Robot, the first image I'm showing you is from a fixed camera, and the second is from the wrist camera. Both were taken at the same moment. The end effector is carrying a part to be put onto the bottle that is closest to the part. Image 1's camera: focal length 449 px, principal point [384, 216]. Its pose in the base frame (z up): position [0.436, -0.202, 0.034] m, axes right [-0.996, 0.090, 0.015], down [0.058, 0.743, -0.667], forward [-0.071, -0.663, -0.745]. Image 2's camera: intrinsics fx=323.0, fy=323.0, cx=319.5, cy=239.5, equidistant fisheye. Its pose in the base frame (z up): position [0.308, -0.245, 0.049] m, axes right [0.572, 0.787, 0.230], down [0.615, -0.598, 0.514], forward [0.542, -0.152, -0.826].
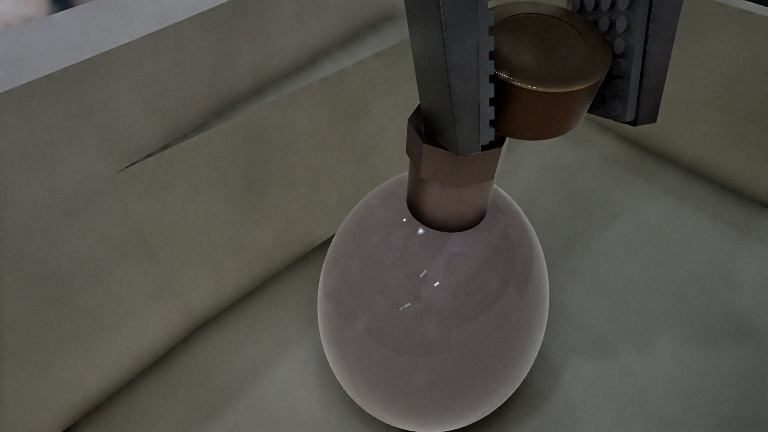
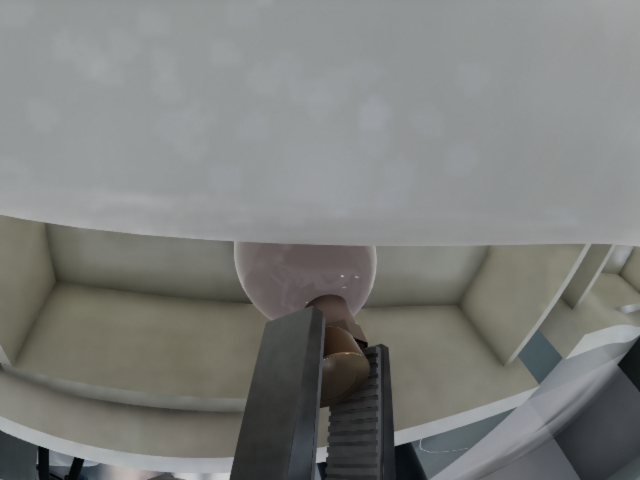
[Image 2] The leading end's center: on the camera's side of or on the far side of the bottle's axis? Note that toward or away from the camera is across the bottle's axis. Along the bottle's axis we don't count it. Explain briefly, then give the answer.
Image 2: leading end at [317, 355], bottle at [341, 356]
Image 1: leading end at [520, 95], bottle at [460, 121]
Let g be the gap along the axis, d the offset away from image 2's camera, and s the offset to the right in image 2
s ≈ -8.6 mm
In image 2 it looks -3.4 mm out along the axis: 0.82 g + 0.57 d + 0.02 s = -3.4
In image 1 it looks 12.3 mm across the axis (right is positive): -0.99 d - 0.11 s = 12.3
Solving: g = 4.0 mm, d = -11.5 mm
Answer: camera's side

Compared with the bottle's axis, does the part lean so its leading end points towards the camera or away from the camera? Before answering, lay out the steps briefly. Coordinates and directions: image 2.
If it were straight, the part would be seen about 53° from end-on
It's seen about 50° from end-on
Its back end leans 53 - 50 = 3° towards the camera, so its leading end points away from the camera
Answer: away

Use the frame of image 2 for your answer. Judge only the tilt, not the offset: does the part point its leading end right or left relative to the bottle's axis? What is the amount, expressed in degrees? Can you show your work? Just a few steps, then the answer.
Leading end at [317, 355]
10 mm back along its center line: [327, 374]
If it were straight, that would be at [324, 376]
The difference has a component of 3.8 px right
At about 2.86 px/mm, that's 3.8 / 2.86 = 1.3 mm
Its back end leans asin(1.3 / 10) = 7° that way, so its leading end points left
Answer: left, 7°

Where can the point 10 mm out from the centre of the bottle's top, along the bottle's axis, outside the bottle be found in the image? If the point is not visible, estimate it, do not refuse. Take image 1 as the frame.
[467, 82]

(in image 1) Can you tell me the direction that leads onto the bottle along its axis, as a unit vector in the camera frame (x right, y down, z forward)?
[-0.01, 0.67, 0.75]

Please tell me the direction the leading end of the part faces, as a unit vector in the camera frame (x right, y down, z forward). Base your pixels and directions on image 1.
[-0.02, 0.55, 0.83]

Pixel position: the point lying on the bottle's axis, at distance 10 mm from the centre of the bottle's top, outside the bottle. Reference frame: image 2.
[348, 376]

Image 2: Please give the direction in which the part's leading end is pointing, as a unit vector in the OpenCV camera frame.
[-0.34, -0.43, 0.84]

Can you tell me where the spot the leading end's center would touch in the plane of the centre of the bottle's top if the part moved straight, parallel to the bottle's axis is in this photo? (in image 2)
[315, 347]

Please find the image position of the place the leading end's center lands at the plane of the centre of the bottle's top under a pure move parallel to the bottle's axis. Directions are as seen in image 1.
[515, 110]

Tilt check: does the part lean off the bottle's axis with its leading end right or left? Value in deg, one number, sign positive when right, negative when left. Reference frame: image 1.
-3

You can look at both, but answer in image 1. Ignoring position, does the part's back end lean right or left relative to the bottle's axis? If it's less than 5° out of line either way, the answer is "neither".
neither
